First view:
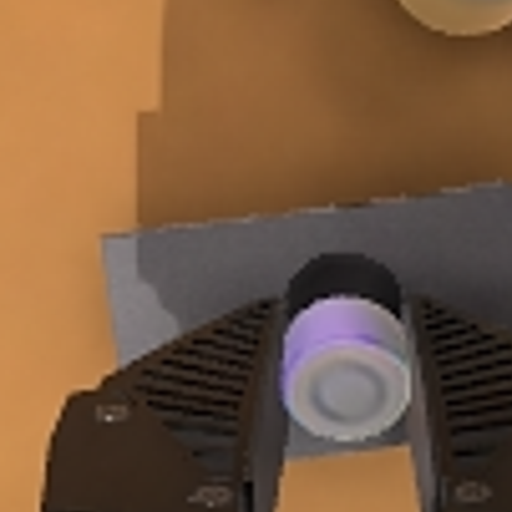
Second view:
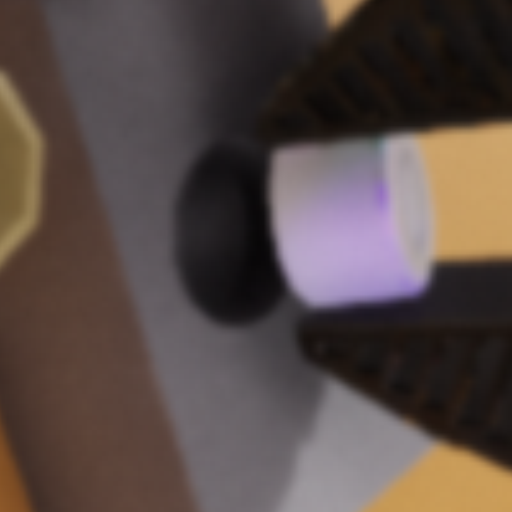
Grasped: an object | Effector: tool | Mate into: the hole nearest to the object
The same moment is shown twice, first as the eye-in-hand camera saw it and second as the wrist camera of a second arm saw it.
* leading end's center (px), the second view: (298, 217)
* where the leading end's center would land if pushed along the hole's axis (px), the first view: (345, 342)
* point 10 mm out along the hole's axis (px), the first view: (342, 319)
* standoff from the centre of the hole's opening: 5 mm
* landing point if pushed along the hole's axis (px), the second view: (267, 217)
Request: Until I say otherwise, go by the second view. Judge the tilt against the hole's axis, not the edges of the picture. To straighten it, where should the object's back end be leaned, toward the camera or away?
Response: It should be leaned toward the camera.
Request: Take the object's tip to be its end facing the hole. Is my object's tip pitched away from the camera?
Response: No.
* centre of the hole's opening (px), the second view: (238, 232)
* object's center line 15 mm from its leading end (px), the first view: (346, 390)
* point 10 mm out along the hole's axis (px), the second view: (299, 233)
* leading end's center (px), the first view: (345, 346)
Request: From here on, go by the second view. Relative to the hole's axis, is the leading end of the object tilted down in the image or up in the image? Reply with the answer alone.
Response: down
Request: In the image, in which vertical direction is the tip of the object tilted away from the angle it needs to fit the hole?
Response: Down
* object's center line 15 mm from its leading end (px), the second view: (411, 203)
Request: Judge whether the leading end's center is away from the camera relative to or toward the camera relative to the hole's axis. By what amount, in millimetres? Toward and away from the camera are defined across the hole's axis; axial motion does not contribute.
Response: away, 6 mm
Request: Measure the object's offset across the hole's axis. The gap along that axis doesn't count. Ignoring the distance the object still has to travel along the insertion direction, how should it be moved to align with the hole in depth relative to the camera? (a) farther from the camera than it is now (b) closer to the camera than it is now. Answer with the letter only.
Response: b
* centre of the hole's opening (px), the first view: (343, 313)
